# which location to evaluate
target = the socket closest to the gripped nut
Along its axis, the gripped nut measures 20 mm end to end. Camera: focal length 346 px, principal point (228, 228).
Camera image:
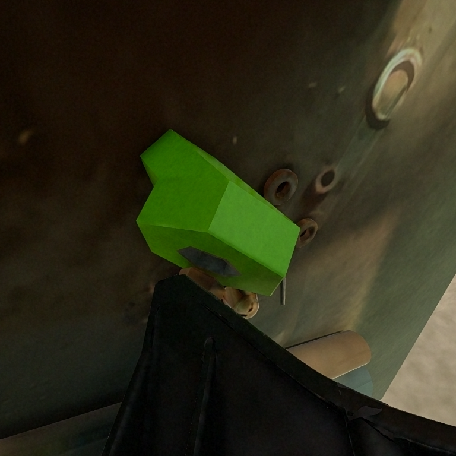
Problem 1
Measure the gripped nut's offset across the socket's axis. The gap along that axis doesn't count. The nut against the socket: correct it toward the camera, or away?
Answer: toward the camera
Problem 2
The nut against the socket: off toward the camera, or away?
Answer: away
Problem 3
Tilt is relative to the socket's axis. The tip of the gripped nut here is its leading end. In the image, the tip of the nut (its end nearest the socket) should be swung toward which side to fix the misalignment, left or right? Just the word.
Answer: left
